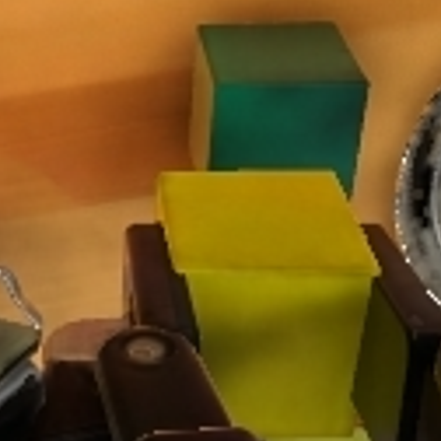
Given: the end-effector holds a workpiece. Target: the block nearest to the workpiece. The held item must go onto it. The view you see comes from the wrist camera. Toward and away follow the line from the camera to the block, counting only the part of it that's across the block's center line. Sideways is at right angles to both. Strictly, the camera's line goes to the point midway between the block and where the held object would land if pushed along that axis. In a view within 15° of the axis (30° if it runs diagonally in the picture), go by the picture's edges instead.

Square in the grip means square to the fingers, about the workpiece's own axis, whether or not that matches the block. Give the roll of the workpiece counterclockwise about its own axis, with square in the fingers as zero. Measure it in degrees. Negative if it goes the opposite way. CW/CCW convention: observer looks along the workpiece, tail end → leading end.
1

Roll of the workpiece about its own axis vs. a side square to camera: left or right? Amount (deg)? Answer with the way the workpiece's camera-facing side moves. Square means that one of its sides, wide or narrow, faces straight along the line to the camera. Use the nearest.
17° right

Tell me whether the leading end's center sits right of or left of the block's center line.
Left

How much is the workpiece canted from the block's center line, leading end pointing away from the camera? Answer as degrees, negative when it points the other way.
1
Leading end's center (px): (238, 250)
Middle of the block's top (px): (284, 152)
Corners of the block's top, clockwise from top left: (214, 82), (372, 81), (350, 217), (203, 218)
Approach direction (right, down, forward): [-0.01, -0.51, 0.86]
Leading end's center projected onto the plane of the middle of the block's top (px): (214, 156)
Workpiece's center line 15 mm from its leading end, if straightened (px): (253, 305)
